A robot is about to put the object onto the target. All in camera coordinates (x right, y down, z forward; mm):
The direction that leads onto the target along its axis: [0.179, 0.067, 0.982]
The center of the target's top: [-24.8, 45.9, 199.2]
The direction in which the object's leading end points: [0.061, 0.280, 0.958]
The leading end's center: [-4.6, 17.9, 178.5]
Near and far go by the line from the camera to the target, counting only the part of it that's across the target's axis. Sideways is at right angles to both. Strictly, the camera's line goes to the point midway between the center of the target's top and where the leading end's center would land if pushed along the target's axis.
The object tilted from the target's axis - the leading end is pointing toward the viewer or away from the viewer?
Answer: Away
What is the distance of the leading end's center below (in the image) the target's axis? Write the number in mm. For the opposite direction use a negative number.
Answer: -16.0
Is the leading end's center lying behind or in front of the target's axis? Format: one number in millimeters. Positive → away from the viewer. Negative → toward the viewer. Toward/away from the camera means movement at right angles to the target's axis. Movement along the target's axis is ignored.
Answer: -31.9
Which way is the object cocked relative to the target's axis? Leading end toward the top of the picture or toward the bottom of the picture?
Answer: Down
